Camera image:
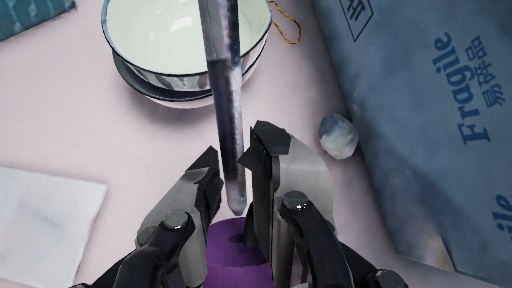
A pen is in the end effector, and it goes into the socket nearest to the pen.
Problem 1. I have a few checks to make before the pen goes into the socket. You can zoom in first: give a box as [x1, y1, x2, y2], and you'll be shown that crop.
[180, 160, 290, 270]
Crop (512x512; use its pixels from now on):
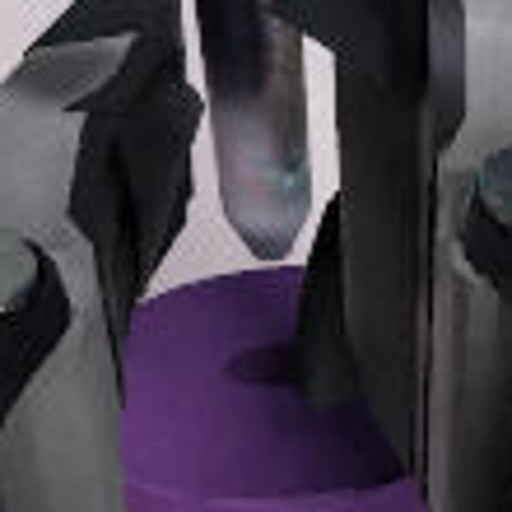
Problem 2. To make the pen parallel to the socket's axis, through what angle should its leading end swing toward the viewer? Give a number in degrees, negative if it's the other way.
+30
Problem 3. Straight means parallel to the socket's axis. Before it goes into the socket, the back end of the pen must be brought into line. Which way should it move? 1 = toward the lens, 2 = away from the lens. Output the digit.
2
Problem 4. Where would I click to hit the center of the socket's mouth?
(282, 364)
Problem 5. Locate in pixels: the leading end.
(272, 252)
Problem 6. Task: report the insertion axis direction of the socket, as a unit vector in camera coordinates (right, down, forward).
[0.04, 0.97, 0.22]
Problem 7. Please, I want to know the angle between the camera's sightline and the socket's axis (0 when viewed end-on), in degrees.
60 degrees
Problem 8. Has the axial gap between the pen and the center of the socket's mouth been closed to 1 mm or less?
no
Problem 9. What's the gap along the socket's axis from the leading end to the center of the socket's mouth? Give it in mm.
14.8 mm
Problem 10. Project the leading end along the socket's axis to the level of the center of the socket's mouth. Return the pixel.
(278, 362)
